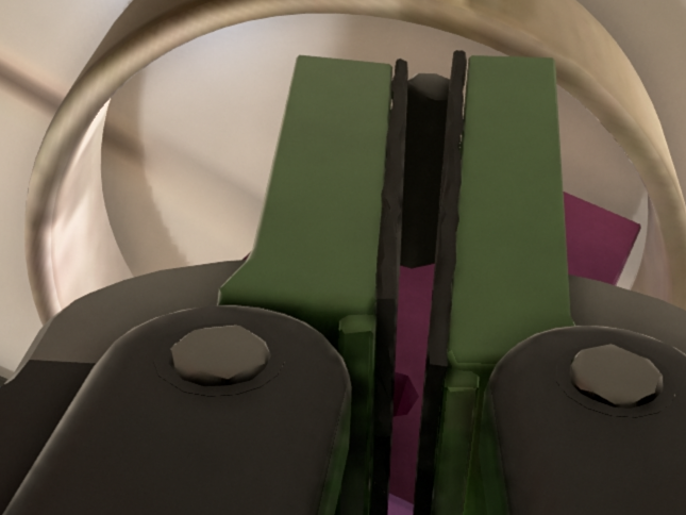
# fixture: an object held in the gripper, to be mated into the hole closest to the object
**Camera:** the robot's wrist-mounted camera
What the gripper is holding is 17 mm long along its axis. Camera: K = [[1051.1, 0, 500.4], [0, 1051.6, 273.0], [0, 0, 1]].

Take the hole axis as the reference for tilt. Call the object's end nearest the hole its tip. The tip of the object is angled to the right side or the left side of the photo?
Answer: It is angled to the right side.

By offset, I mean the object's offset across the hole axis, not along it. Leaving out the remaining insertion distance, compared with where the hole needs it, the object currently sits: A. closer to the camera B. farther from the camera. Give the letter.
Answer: B
